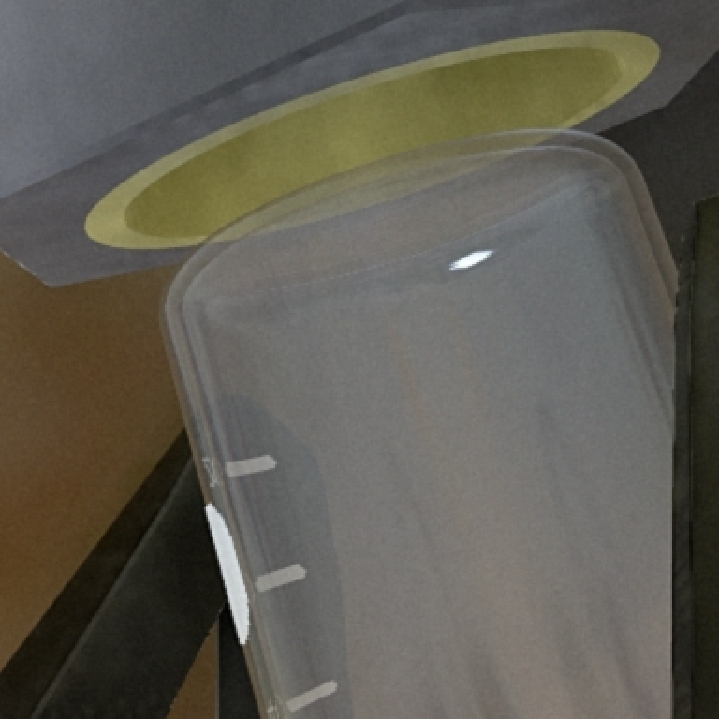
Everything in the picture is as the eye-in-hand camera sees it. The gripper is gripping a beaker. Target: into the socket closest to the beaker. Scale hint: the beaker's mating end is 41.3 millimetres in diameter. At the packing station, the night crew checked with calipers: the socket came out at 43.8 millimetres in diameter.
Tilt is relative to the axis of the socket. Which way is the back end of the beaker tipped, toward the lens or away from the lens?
Toward the lens

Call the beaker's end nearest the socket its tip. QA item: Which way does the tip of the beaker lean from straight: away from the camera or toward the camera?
The tip leans 3° away from the camera.

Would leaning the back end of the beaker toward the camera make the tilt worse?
Yes
